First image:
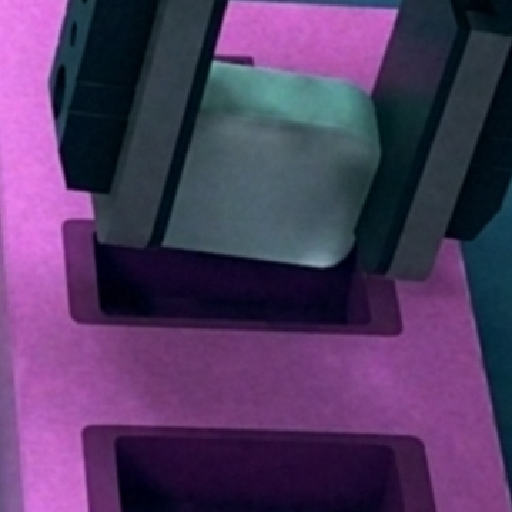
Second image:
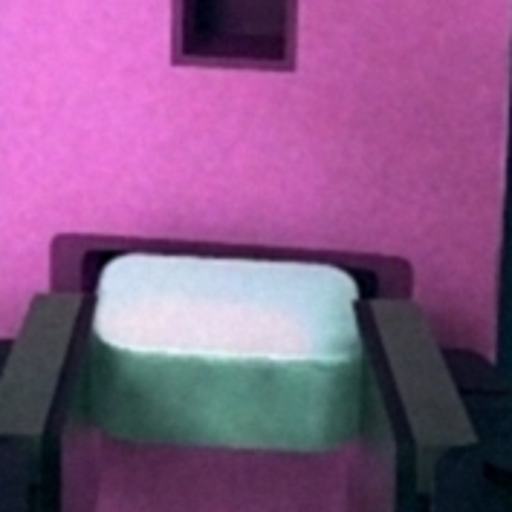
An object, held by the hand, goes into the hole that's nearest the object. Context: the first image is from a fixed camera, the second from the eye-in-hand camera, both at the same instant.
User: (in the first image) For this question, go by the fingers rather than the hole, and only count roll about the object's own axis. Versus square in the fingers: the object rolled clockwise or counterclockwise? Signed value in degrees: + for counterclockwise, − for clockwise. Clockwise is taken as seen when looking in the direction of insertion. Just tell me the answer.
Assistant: -2

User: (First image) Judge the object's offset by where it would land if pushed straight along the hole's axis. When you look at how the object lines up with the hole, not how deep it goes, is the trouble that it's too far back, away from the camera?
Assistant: Yes

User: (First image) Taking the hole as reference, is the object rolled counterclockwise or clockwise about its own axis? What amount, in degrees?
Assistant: clockwise, 1°

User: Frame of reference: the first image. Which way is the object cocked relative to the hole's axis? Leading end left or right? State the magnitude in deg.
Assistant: left, 5°

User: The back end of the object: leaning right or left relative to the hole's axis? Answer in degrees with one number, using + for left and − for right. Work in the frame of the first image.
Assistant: -5

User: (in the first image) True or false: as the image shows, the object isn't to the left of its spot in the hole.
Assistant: False

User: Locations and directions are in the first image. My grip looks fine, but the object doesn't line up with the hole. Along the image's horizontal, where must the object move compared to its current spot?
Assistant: To the right of it.
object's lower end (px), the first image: (234, 230)
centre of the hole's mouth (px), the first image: (231, 276)
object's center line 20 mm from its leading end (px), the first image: (274, 102)
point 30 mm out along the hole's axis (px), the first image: (266, 82)
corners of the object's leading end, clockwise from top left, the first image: (127, 189), (334, 218), (341, 270), (131, 242)
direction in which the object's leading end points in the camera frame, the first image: [-0.25, 0.72, 0.65]
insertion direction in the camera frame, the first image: [-0.15, 0.73, 0.67]
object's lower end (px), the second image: (227, 301)
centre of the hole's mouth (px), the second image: (226, 324)
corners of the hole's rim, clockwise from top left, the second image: (81, 247), (379, 268), (373, 402), (81, 378)
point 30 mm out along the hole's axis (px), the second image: (191, 466)
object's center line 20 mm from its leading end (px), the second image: (224, 390)
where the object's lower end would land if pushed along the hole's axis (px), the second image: (230, 287)
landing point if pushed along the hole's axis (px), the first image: (230, 252)

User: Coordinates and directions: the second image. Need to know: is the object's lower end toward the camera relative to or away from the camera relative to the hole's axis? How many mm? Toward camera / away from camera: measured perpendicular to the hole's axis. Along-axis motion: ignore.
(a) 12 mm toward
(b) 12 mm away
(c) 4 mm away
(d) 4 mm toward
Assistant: d

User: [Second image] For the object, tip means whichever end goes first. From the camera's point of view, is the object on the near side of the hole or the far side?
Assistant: The near side.
